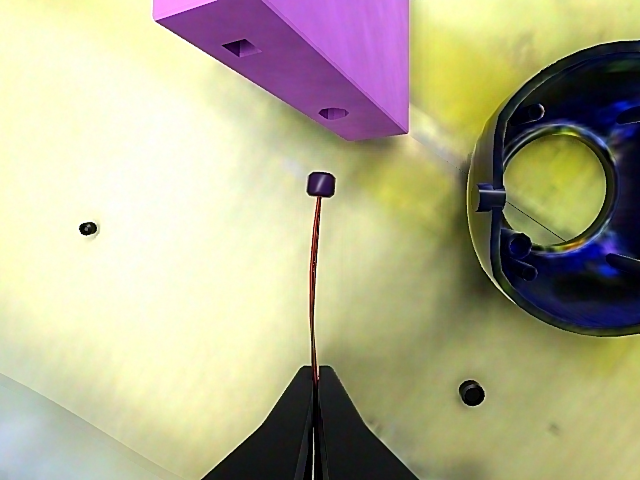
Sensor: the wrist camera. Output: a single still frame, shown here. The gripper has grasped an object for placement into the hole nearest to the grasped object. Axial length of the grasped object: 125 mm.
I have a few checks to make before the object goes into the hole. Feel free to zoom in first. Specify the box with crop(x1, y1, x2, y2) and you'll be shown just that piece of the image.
crop(230, 30, 470, 270)
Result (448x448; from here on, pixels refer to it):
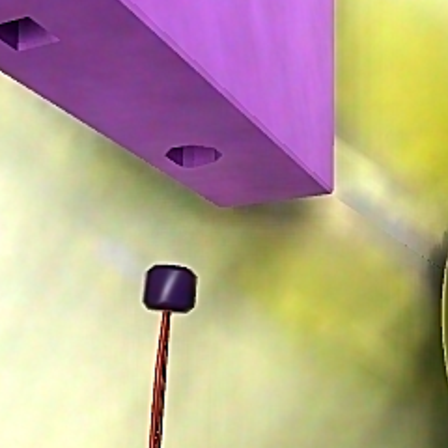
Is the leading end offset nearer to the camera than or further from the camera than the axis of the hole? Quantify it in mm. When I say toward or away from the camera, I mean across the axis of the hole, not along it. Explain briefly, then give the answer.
Leading end at (170, 267), hole at (195, 156)
Gap along the axis ≈ 13.9 mm
Pushed straight in, it lands at (172, 153)
Its miss has a component of 2.3 px nearer to the camera
Scale that way ≈ 2.8 px/mm
Offset = 2.3 / 2.8 = 0.8 mm
Answer: 0.8 mm nearer
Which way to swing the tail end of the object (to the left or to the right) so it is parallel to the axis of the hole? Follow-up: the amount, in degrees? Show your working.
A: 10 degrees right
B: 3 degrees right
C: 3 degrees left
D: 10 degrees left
Leading end at (170, 267)
20 mm back along its center line: (158, 433)
If it were straight, that would be at (168, 434)
The difference has a component of 9.5 px to the left
At about 8.39 px/mm, that's 9.5 / 8.39 = 1.1 mm
Its tail end leans asin(1.1 / 20) = 3° that way, so its leading end points to the right
Answer: B
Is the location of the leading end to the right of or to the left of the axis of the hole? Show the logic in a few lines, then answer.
Leading end at (170, 267), hole at (195, 156)
Gap along the axis ≈ 13.9 mm
Pushed straight in, it lands at (172, 153)
Its miss has a component of 22.5 px to the left
Scale that way ≈ 8.25 px/mm
Offset = 22.5 / 8.25 = 2.7 mm
Answer: left
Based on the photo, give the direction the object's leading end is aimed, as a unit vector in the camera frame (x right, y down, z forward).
[0.07, -1.00, 0.00]
